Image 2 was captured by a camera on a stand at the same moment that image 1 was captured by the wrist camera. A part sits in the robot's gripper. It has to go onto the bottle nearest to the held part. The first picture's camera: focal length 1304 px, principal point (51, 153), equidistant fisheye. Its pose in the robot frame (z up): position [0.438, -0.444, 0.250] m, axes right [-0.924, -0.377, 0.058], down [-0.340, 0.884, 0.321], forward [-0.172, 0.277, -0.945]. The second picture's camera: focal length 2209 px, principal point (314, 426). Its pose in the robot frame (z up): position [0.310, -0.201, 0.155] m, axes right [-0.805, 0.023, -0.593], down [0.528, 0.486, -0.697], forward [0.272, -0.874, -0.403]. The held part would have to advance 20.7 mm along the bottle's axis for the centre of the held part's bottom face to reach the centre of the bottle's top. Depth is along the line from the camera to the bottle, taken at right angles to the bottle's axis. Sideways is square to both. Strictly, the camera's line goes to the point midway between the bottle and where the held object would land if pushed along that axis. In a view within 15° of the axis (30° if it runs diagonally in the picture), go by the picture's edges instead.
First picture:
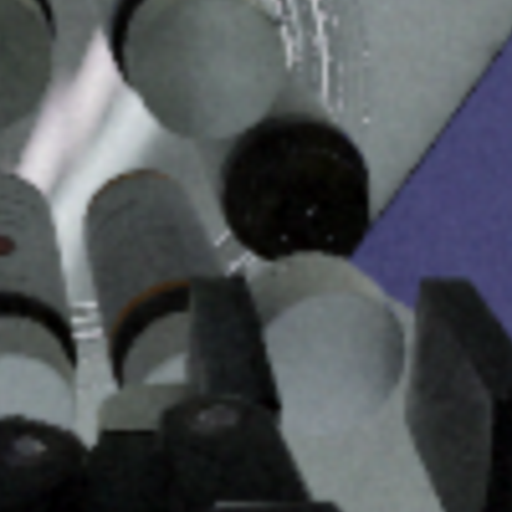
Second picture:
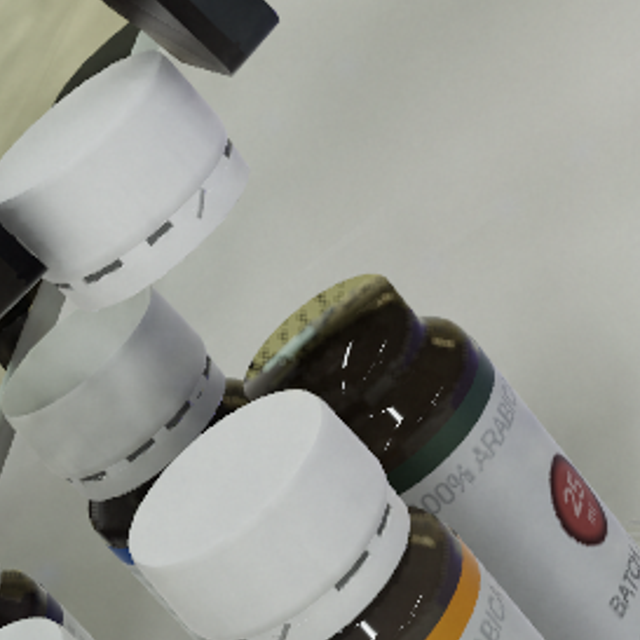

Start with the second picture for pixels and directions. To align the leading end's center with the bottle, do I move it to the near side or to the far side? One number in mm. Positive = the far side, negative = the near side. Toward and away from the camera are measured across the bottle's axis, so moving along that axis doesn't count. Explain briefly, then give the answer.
The second picture: leading end at (162, 235), bottle at (316, 336)
The first picture: leading end at (303, 321), bottle at (312, 216)
Let g be the gap along the axis, d the offset away from the second picture's camera, and s the offset to the right in the second picture
s ≈ -5.0 mm
In the second picture it looks 16.3 mm out along the axis: 0.93 g + 0.38 d = 16.3
In the first picture it looks 11.4 mm out along the axis: 0.44 g - 0.68 d + 0.59 s = 11.4
Solving: g = 20.7 mm, d = -7.7 mm
Answer: 7.7
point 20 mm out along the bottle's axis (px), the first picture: (347, 270)
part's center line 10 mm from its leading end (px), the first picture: (322, 353)
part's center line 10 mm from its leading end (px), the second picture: (93, 153)
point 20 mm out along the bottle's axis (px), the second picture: (192, 187)
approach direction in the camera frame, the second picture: [0.59, 0.70, 0.40]
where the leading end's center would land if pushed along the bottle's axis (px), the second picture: (295, 393)
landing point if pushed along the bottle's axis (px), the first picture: (272, 261)
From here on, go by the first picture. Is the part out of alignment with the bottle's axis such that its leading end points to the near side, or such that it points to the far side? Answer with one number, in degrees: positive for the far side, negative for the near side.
1
